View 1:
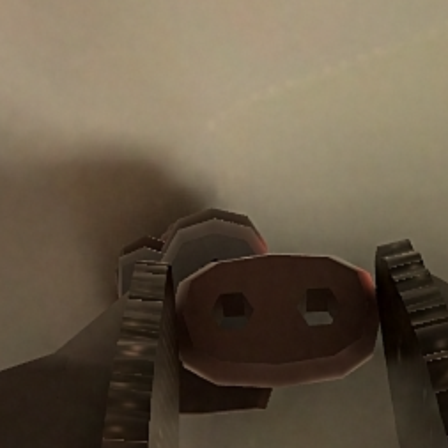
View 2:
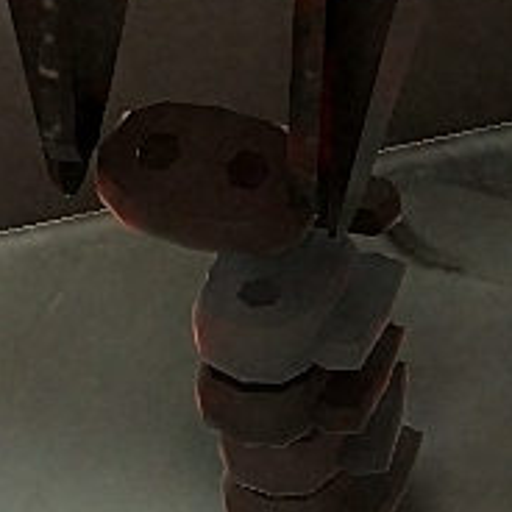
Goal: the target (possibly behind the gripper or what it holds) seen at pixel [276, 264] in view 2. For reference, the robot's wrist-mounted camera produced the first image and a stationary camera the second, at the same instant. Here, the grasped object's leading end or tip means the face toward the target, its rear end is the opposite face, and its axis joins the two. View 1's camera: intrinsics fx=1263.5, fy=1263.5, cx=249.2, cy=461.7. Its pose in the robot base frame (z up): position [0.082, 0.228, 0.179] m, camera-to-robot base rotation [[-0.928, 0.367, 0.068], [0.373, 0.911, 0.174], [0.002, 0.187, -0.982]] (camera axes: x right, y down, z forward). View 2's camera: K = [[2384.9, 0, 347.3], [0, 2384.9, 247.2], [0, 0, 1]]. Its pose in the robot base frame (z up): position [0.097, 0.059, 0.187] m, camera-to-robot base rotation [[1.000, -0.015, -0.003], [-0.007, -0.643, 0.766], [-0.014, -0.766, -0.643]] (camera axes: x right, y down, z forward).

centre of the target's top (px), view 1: (217, 318)
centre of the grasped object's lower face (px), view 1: (276, 331)
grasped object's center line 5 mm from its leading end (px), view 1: (275, 316)
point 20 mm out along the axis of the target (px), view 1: (213, 334)
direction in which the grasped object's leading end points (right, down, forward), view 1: [0.04, 0.23, 0.97]
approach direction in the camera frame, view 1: [0.00, -0.19, 0.98]
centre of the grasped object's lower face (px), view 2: (216, 196)
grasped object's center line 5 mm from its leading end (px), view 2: (207, 171)
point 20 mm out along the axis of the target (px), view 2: (269, 99)
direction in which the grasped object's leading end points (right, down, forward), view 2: [0.13, 0.45, 0.88]
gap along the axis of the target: 6 mm
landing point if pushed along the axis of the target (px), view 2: (219, 243)
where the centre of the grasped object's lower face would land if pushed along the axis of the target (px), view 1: (275, 327)

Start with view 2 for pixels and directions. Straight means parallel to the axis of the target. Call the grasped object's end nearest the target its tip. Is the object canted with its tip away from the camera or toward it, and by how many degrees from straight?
Tip away from the camera, 23°

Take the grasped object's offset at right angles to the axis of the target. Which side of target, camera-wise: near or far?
Far.

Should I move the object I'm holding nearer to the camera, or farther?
I should move it nearer.

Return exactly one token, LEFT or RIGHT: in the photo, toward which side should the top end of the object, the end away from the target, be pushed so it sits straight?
RIGHT

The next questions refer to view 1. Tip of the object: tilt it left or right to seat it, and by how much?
Left by 2°

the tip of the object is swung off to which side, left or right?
right
